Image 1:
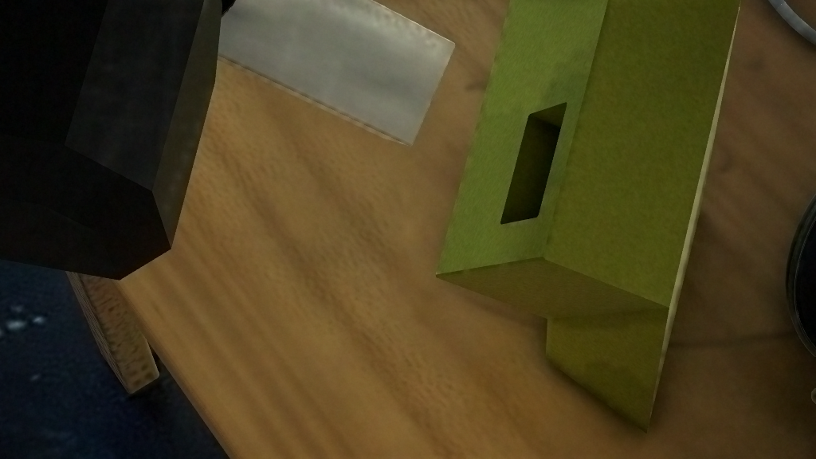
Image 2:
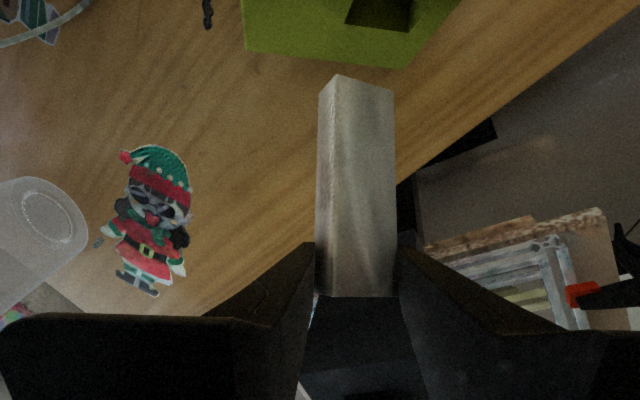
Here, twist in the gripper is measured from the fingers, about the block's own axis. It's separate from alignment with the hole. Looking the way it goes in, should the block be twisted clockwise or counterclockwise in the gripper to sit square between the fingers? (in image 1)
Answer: It should be twisted counterclockwise in the gripper.
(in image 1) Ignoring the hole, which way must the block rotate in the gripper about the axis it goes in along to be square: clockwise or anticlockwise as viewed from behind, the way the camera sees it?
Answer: anticlockwise
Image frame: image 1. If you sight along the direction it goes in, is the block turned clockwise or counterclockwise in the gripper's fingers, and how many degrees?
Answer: Clockwise, 25 degrees
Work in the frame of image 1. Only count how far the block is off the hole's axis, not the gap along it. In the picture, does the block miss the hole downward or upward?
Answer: It misses upward in the picture.
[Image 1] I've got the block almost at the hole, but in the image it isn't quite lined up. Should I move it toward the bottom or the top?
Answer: bottom
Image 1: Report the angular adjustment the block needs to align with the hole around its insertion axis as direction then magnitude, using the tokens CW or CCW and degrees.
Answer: CCW 14
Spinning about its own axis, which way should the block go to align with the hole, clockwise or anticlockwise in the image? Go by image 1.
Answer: It should go anticlockwise.
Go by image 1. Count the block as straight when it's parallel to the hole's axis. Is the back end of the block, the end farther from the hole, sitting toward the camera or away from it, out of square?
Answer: Toward the camera
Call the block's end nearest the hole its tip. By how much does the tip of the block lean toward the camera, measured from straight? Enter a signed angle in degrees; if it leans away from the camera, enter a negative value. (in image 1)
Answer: -6°
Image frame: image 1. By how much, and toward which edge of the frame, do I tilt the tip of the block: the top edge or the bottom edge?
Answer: 3° toward the top edge
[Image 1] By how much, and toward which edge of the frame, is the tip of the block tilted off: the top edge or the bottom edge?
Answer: 3° toward the bottom edge
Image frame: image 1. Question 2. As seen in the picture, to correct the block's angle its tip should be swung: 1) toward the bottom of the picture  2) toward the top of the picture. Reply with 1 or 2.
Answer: 2
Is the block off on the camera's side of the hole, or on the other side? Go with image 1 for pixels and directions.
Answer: the other side
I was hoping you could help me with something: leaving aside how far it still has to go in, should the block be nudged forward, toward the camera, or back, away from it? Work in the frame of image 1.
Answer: forward
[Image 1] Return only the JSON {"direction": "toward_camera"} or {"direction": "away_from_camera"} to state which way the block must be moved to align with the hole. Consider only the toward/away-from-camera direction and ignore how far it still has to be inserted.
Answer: {"direction": "toward_camera"}
